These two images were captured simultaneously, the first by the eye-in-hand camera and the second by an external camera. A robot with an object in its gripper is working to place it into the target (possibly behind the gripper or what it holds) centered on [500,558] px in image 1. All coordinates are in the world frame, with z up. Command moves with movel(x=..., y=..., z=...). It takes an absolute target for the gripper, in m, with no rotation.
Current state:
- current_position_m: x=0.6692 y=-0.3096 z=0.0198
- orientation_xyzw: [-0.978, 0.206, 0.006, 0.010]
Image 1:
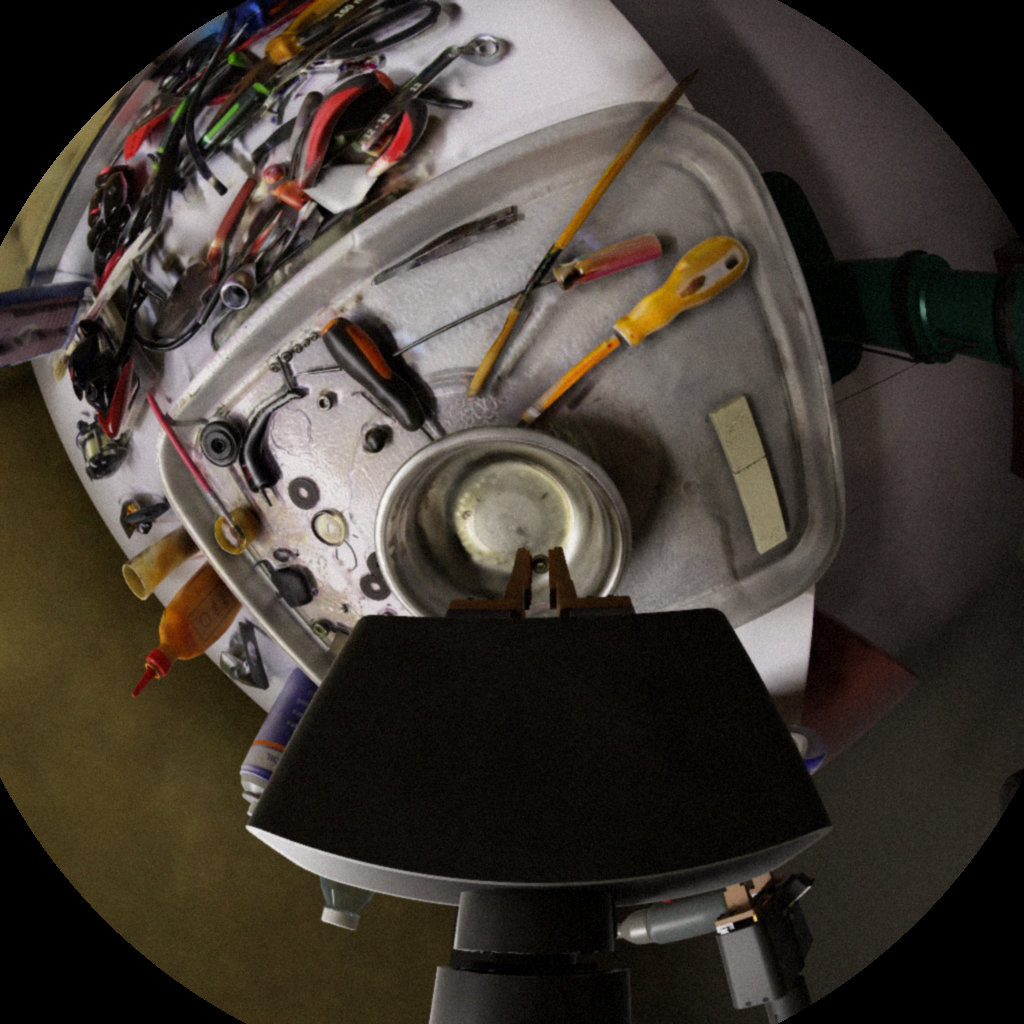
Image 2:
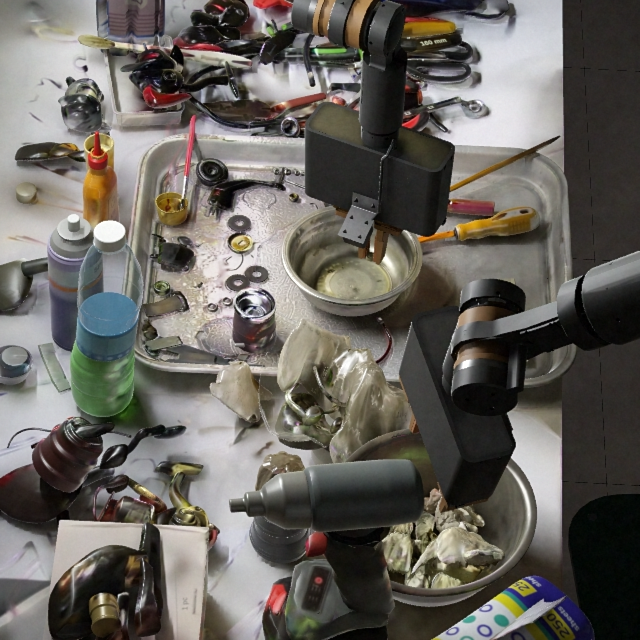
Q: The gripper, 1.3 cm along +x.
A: movel(x=0.6822, y=-0.3096, z=0.0198)
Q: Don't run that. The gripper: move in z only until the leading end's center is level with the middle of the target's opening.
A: movel(x=0.6692, y=-0.3096, z=0.0168)
